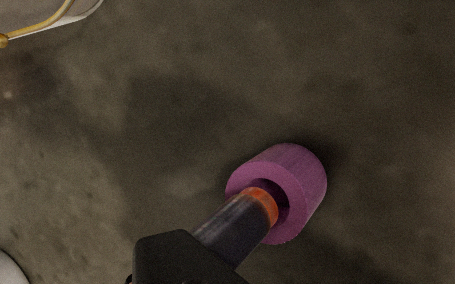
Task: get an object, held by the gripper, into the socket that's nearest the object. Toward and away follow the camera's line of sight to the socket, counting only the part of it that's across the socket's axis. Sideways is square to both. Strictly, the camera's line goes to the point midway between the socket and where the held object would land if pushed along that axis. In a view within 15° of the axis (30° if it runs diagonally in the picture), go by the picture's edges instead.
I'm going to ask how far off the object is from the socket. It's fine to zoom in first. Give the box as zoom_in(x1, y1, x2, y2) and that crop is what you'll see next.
zoom_in(200, 154, 330, 284)
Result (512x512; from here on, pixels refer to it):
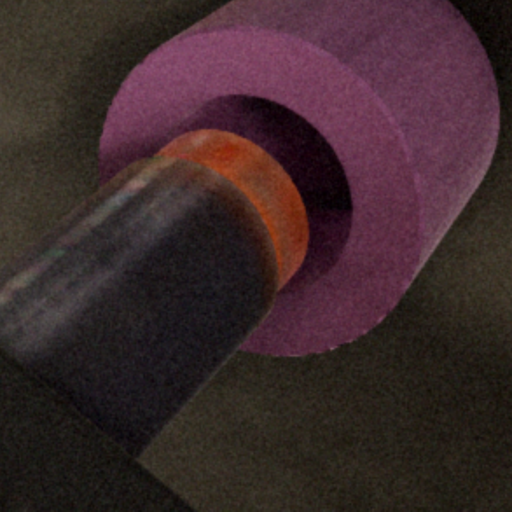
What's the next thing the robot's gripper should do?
Swing the object's rear end 9° towards the camera, pivoting on its leading end. Then guide it straight in.
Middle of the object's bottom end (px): [230, 208]
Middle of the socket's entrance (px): [250, 195]
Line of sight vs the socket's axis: 31°
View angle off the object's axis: 41°
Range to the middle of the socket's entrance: 14.6 cm
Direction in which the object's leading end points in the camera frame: [0.54, -0.32, 0.78]
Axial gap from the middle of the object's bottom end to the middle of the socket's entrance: 4 mm
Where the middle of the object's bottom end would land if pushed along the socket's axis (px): [244, 194]
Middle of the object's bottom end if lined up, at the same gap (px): [236, 209]
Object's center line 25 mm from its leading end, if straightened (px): [108, 323]
